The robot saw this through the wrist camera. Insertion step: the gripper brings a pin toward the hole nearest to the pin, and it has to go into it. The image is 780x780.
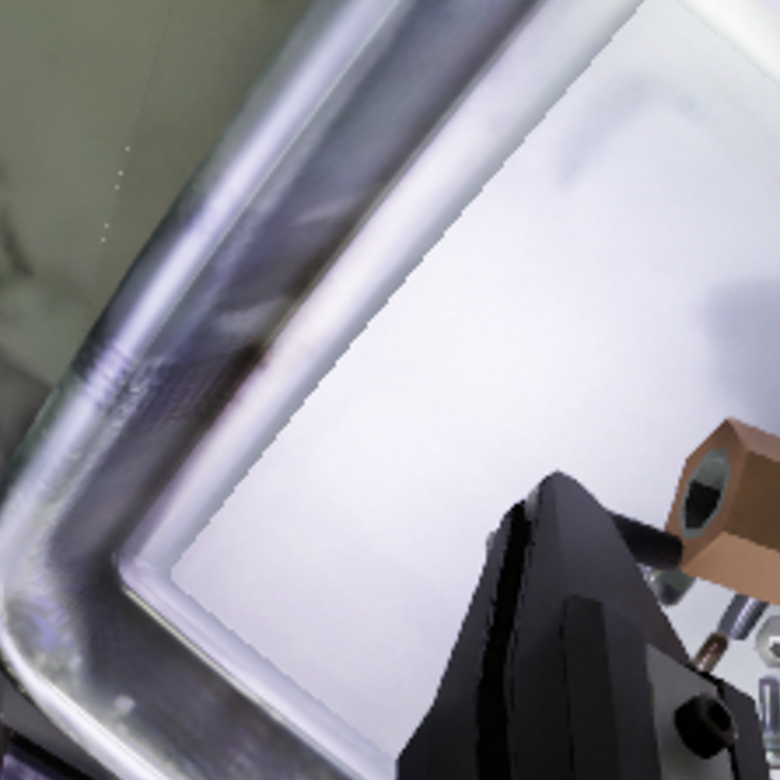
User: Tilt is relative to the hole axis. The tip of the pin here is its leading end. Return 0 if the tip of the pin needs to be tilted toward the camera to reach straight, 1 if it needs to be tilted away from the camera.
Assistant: 0

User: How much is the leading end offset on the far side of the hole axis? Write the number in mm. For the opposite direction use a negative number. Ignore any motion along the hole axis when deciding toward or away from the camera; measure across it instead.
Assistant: -5.0

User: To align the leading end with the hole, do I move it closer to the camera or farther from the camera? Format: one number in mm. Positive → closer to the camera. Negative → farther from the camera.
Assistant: -5.0

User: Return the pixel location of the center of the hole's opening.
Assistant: [704, 492]

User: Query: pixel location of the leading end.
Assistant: [671, 555]

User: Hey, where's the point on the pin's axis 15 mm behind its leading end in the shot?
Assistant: [568, 516]

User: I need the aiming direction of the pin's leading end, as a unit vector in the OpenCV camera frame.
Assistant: [0.79, 0.36, 0.49]

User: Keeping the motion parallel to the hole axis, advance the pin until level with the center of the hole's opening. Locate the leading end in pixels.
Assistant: [695, 563]

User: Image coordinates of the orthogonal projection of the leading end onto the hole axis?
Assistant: [680, 483]
